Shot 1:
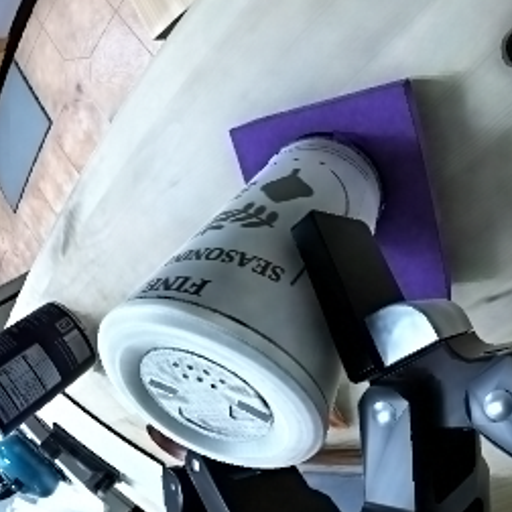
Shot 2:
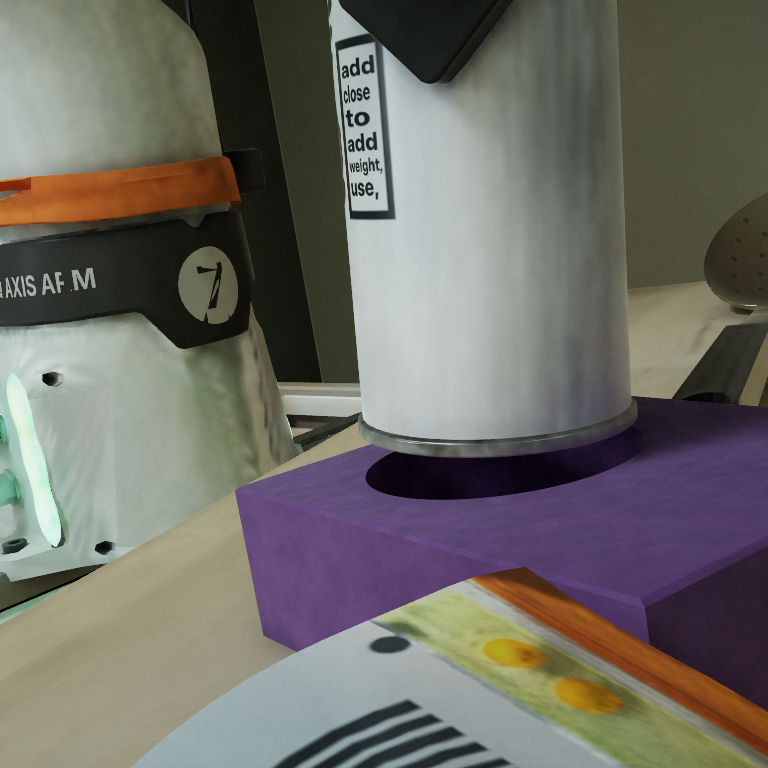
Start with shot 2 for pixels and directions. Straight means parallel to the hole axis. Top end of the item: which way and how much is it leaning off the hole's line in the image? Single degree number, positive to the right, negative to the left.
5°

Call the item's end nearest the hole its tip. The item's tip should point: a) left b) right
b

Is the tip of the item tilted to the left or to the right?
The tip is tilted to the left.
